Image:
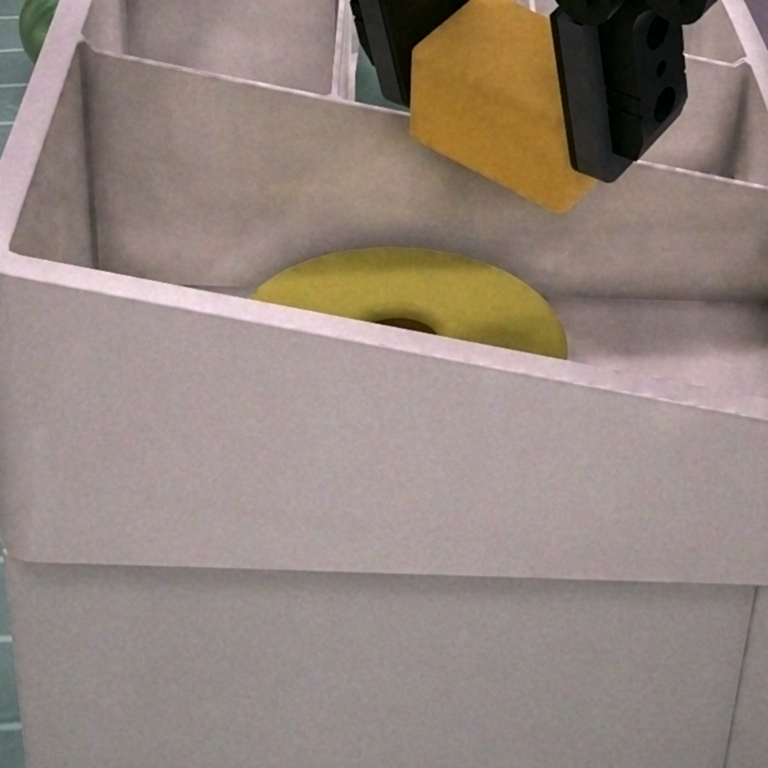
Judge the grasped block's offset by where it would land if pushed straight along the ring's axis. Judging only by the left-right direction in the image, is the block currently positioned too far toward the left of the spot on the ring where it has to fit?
No

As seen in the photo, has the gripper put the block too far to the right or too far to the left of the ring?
It has put it too far to the right.

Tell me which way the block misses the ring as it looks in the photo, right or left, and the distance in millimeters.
Right, 20.7 millimeters

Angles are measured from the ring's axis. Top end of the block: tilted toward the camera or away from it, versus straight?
Toward

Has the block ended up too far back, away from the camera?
Yes

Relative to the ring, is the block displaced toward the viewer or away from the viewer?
Away from the viewer

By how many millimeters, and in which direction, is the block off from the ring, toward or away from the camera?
15.4 mm away from the camera

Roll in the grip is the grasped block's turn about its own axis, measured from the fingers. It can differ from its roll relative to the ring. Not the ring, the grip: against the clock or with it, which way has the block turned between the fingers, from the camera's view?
against

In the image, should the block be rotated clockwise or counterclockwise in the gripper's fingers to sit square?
clockwise

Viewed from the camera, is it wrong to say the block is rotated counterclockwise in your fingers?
No
